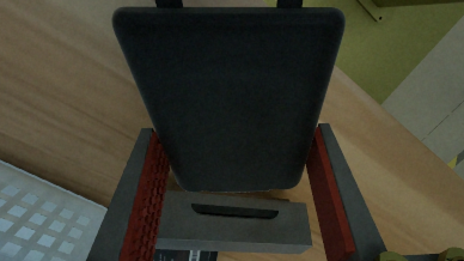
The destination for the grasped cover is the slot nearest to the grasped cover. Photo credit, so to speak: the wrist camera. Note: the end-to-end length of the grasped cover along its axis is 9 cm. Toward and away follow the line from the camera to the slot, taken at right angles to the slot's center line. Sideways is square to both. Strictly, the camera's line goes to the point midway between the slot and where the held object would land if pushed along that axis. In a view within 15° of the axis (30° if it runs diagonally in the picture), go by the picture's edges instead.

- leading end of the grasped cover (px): x=240, y=188
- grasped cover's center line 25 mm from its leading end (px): x=238, y=159
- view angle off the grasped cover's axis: 32 degrees
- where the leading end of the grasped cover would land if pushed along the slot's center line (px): x=223, y=223
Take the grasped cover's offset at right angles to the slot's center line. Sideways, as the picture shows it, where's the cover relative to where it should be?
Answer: Too far left
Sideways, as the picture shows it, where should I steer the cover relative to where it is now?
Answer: Further right
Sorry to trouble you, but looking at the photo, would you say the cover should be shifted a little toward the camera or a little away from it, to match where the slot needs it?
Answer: away
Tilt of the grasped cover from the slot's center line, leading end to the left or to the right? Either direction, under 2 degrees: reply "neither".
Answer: right
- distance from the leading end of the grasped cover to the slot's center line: 14 mm
